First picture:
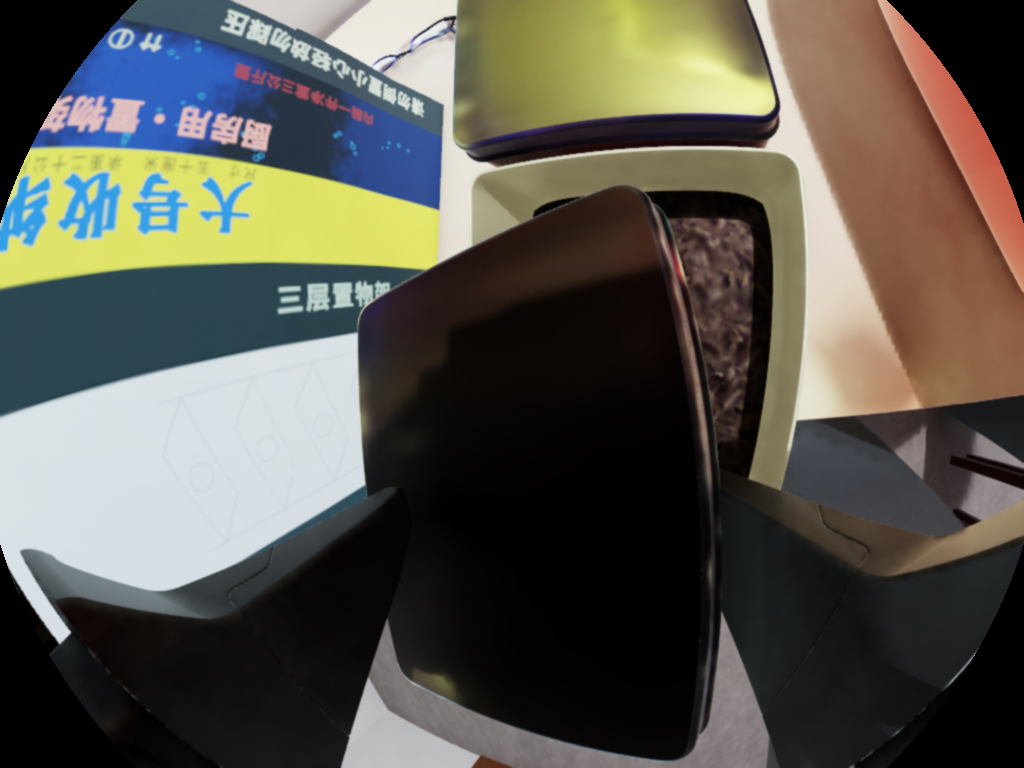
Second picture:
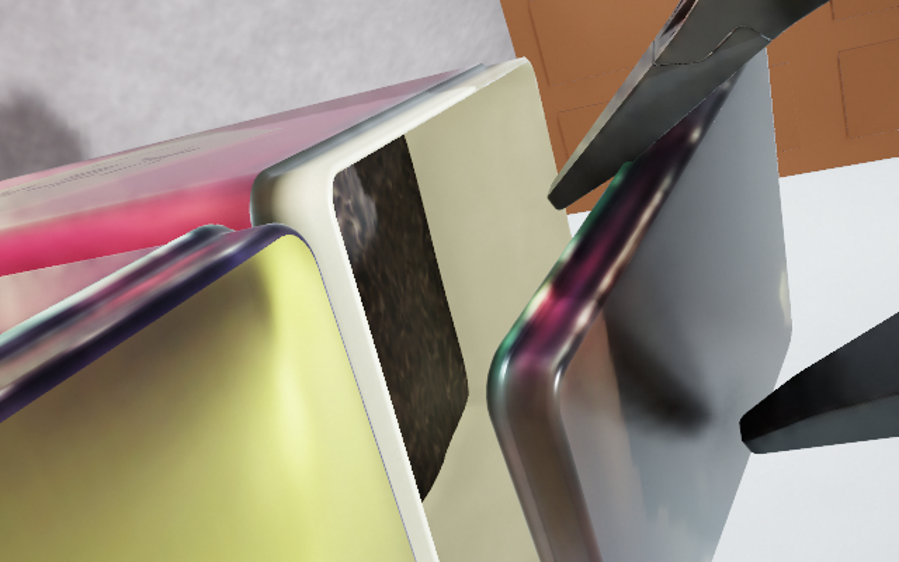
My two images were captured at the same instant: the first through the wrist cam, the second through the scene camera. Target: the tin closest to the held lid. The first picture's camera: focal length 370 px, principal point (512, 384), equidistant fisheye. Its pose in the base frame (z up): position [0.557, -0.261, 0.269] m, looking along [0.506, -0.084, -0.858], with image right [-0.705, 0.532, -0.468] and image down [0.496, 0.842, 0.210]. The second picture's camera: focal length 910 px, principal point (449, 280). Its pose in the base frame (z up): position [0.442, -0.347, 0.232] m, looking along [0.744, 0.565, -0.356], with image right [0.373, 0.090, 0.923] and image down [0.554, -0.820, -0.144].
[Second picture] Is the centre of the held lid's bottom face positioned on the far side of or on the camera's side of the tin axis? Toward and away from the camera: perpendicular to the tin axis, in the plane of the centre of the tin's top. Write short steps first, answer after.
The second picture: leading end at (661, 347), tin at (515, 320)
The first picture: leading end at (512, 506), tin at (623, 390)
Let g be the gap along the axis, d the offset away from the second picture's camera, and s the offset downward in the second picture
s ≈ 9.3 mm
In the second picture it looks 30.6 mm out along the axis: 0.96 g + 0.29 d - 0.01 s = 30.6
In the first picture it looks 37.3 mm out along the axis: 0.3 g + 0.93 d + 0.23 s = 37.3
Solving: g = 22.8 mm, d = 30.5 mm
Final answer: far side
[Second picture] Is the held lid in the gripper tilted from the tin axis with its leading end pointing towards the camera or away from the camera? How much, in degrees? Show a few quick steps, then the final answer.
If it were straight, the held lid would be seen about 82° from end-on
It's seen about 71° from end-on
Its tail end leans 82 - 71 = 11° towards the camera, so its leading end points away from the camera
Final answer: 11 degrees away
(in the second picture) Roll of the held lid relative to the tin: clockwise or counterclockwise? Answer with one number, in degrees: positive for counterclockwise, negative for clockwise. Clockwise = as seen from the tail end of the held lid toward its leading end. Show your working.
Across its leading end, its midline runs from (624, 156) to (690, 494)
Matched to the tin, that would run from (648, 132) to (673, 530)
So it's rolled about 16° counterclockwise
Final answer: 16
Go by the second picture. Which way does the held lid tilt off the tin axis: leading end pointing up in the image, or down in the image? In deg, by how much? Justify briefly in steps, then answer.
Leading end at (661, 347)
10 mm back along its center line: (707, 352)
If it were straight, that would be at (708, 341)
The difference has a component of 10.3 px down in the image
At about 4.75 px/mm, that's 10.3 / 4.75 = 2.2 mm
Its tail end leans asin(2.2 / 10) = 13° that way, so its leading end points up in the image
Final answer: 13 degrees up
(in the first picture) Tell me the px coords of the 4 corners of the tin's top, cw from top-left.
(466, 172), (801, 150), (741, 602), (481, 543)
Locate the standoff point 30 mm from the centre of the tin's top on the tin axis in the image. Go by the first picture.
(590, 429)
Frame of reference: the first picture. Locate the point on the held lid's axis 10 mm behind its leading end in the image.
(486, 515)
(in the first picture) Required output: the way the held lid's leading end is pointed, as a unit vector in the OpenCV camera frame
[0.57, 0.07, 0.82]
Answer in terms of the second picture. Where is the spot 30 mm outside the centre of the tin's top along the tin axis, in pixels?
(670, 299)
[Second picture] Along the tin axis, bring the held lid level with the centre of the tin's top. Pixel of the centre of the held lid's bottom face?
(560, 359)
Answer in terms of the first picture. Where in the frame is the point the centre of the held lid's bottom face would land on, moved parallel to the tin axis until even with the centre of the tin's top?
(549, 468)
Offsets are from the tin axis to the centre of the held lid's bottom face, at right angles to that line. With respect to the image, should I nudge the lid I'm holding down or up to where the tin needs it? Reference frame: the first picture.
up
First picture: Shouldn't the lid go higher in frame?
Yes
